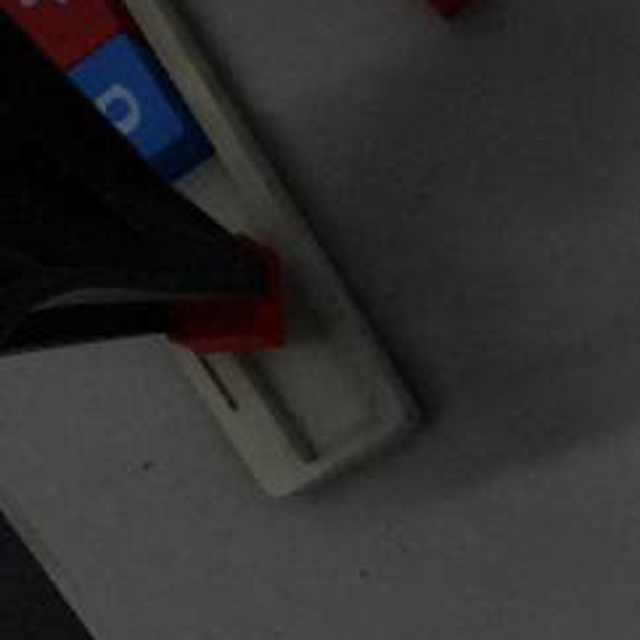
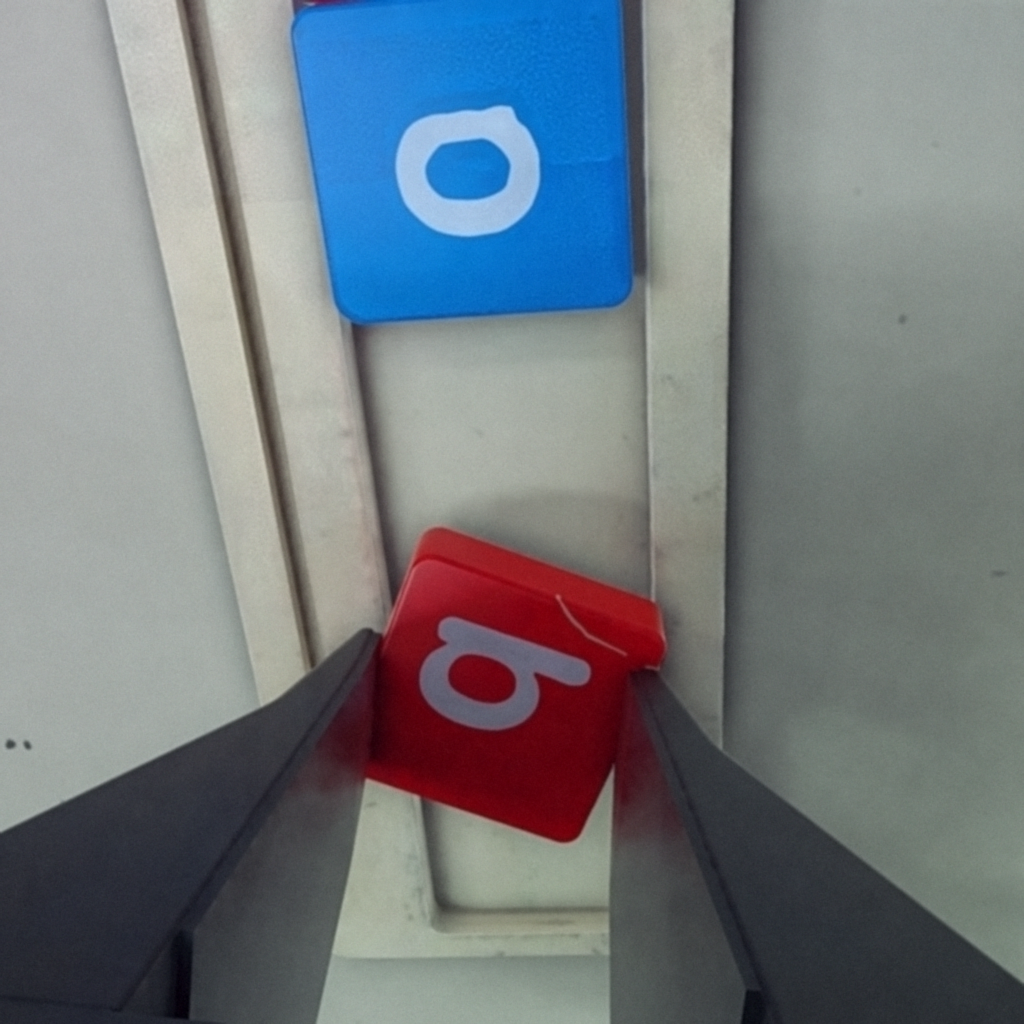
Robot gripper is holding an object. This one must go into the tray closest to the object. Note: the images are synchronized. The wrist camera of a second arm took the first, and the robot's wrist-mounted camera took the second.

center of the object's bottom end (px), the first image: (239, 303)
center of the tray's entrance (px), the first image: (255, 303)
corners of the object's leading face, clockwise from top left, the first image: (192, 259), (279, 250), (287, 347), (201, 355)
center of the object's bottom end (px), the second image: (503, 669)
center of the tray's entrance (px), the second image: (521, 652)
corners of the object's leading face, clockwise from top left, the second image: (426, 519), (667, 604), (574, 806), (348, 730)
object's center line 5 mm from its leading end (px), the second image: (501, 689)
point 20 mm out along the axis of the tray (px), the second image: (514, 756)
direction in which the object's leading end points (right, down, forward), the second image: [0.04, -0.37, 0.93]
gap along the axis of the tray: 3 mm
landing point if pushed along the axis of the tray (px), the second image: (505, 654)
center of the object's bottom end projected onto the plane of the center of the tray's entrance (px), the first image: (250, 306)

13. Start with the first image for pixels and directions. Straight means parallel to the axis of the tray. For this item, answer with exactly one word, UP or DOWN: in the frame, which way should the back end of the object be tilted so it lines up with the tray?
DOWN

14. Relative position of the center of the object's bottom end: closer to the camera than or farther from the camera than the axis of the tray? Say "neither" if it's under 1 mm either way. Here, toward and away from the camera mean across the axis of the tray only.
farther

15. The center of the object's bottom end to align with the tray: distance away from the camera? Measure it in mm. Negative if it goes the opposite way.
-1

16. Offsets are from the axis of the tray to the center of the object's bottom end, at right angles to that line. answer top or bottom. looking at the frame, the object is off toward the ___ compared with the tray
bottom

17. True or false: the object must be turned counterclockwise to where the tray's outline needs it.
True

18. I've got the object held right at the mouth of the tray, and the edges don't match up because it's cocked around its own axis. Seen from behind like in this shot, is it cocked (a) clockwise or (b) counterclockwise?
a

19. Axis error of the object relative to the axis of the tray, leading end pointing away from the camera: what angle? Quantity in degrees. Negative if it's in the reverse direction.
-5

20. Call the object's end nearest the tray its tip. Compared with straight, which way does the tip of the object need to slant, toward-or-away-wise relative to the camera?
Away from the camera

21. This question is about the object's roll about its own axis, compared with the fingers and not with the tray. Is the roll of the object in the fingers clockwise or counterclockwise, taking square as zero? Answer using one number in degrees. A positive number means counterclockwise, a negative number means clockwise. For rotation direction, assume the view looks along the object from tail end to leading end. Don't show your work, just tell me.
-15

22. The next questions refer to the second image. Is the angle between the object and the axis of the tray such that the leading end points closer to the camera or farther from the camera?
farther
